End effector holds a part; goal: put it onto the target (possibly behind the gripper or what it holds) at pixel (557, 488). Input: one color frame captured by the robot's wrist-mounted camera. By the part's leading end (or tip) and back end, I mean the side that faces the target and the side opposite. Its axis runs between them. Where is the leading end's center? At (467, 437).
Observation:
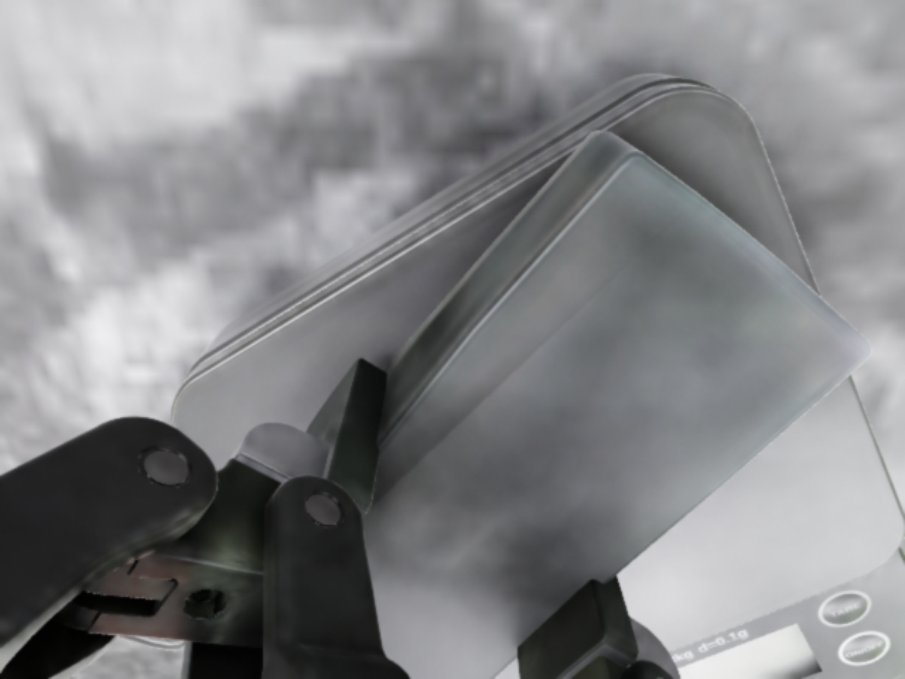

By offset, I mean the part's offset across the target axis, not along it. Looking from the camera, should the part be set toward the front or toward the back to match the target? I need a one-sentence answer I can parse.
It should be set toward the back.

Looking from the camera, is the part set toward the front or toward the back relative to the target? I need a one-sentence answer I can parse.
It is set toward the front.

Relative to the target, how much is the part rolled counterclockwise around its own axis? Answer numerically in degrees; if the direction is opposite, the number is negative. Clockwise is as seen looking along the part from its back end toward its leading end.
21

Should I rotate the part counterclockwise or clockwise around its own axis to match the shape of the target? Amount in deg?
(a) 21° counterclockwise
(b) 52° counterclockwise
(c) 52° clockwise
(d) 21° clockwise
d

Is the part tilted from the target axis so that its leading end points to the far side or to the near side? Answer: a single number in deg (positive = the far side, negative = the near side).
0

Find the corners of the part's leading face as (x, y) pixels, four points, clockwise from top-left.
(585, 111), (776, 277), (391, 649), (221, 564)

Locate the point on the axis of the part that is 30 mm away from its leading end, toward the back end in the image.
(473, 542)

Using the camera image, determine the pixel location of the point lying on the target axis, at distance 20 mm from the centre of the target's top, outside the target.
(574, 556)

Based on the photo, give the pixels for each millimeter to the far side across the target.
3.6

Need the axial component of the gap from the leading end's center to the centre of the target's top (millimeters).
1.4 mm

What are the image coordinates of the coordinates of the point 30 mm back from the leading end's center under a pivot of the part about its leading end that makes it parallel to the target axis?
(472, 543)

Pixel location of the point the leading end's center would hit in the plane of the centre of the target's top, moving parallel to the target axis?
(467, 434)

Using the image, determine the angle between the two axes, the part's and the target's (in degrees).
0°
